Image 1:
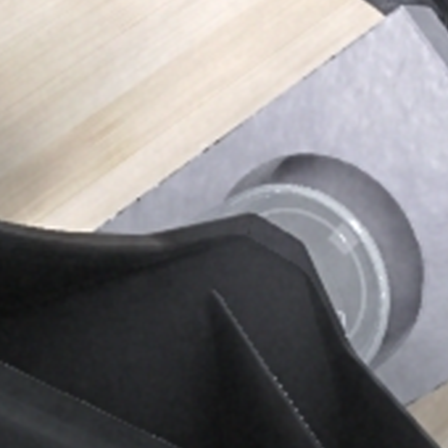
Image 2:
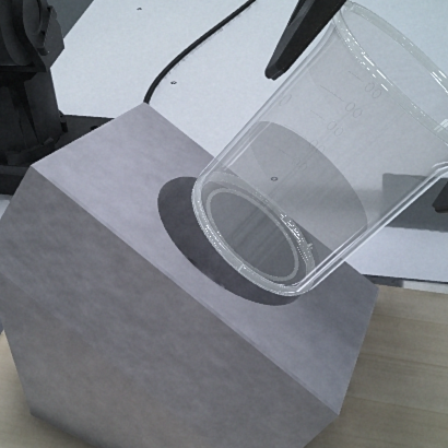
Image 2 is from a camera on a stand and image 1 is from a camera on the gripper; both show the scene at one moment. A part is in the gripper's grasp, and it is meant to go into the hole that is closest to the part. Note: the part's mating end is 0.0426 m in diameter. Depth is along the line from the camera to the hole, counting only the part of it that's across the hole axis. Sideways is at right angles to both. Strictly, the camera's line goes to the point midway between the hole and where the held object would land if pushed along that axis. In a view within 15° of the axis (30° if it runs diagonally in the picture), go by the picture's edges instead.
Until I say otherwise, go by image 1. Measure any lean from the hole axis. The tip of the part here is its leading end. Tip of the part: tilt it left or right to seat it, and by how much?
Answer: Left by 4°
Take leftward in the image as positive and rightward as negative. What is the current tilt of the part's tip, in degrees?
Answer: -4°
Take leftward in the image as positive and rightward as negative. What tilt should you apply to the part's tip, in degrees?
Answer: 4°
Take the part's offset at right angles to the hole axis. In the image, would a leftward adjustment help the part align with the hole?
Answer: No
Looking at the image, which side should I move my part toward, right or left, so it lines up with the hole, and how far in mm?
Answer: Right, 2 mm
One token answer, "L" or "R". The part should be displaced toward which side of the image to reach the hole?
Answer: R
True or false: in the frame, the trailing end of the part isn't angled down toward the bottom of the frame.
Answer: False
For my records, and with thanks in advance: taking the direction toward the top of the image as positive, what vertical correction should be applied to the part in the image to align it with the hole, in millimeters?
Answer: +3 mm
